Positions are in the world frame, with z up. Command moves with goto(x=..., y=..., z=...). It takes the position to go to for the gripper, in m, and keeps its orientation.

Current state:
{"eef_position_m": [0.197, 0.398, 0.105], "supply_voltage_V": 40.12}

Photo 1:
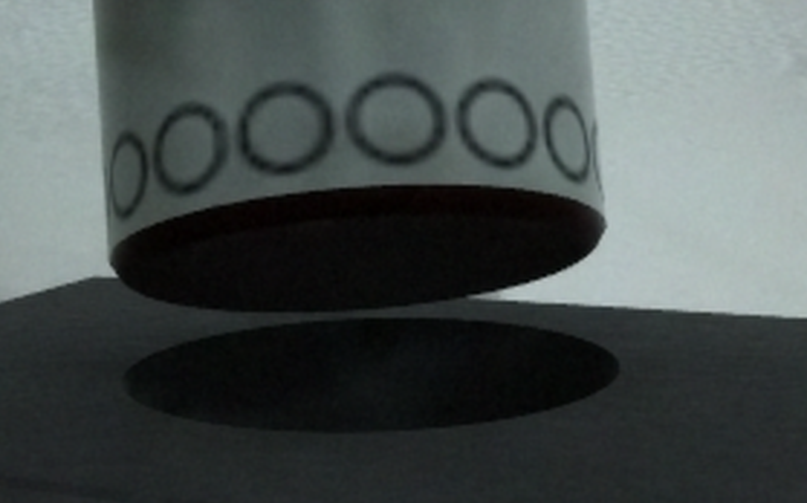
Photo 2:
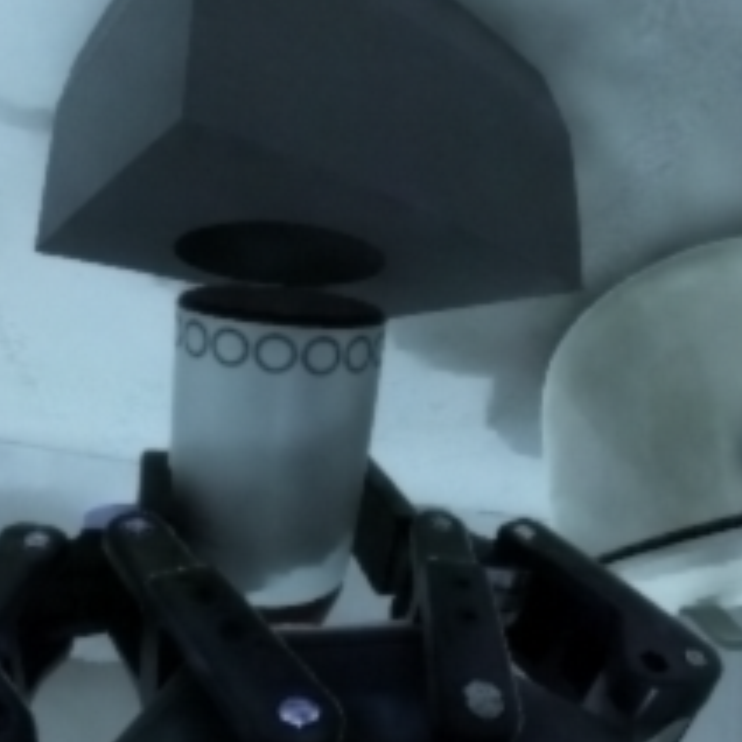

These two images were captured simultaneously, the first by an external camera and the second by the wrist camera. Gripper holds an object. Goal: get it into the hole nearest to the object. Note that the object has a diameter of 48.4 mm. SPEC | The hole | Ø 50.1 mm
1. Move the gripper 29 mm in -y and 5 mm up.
goto(x=0.197, y=0.369, z=0.110)
